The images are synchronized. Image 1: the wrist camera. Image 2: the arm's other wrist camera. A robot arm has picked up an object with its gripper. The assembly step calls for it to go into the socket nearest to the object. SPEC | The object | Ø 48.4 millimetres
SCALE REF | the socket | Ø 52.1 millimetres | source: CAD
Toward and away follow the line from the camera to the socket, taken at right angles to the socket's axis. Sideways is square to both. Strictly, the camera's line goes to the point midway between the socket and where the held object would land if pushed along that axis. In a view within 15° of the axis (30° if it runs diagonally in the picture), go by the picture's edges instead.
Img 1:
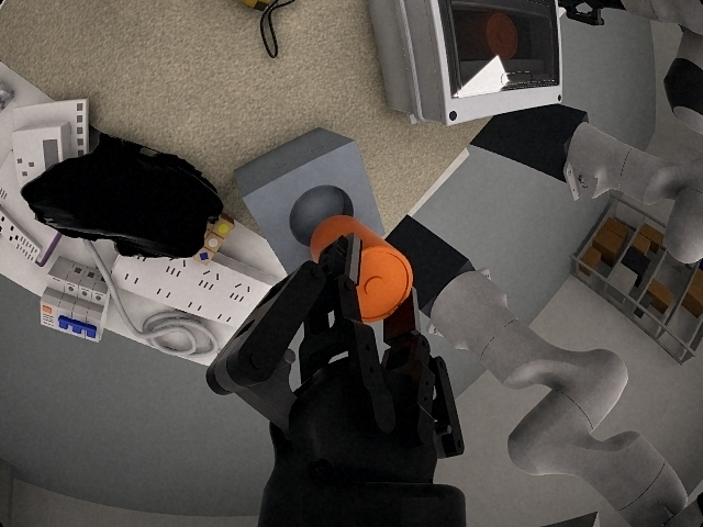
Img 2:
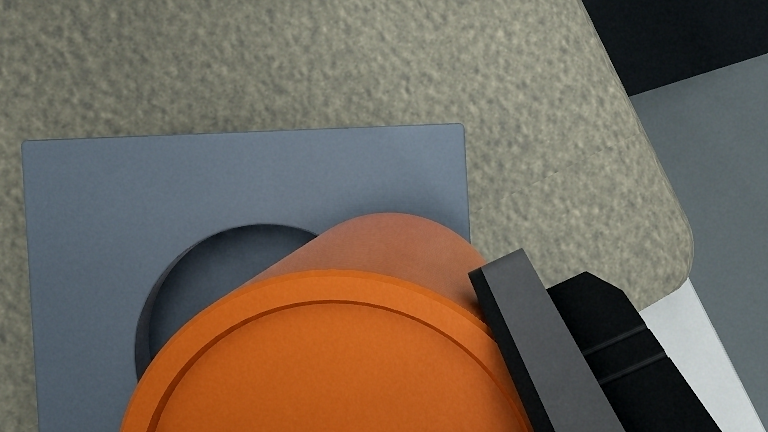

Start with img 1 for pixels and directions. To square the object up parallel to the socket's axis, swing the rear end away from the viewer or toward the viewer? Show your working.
If it were straight, the object would be seen about 37° from end-on
It's seen about 23° from end-on
Its rear end leans 37 - 23 = 14° toward the viewer, so its leading end points away from the viewer
Answer: away
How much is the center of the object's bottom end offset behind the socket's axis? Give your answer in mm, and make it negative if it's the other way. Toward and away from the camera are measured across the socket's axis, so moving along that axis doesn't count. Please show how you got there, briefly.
Leading end at (339, 244), socket at (322, 217)
Gap along the axis ≈ 6.1 mm
Pushed straight in, it lands at (336, 240)
Its miss has a component of 26.8 px away from the viewer
Scale that way ≈ 1.04 px/mm
Offset = 26.8 / 1.04 = 25.8 mm
Answer: 25.8
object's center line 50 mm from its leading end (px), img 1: (358, 267)
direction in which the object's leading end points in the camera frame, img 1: [-0.28, -0.36, 0.89]
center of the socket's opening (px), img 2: (264, 349)
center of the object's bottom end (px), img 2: (390, 328)
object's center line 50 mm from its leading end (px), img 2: (365, 406)
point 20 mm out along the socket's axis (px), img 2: (265, 368)
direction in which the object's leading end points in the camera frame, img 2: [0.08, -0.08, 0.99]
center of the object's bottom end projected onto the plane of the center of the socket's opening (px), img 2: (385, 324)
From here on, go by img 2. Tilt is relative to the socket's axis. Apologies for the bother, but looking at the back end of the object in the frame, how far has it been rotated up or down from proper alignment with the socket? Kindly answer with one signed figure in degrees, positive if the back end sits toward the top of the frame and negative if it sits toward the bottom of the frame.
-4°
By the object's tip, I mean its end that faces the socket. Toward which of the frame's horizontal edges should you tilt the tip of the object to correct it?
Toward the bottom edge
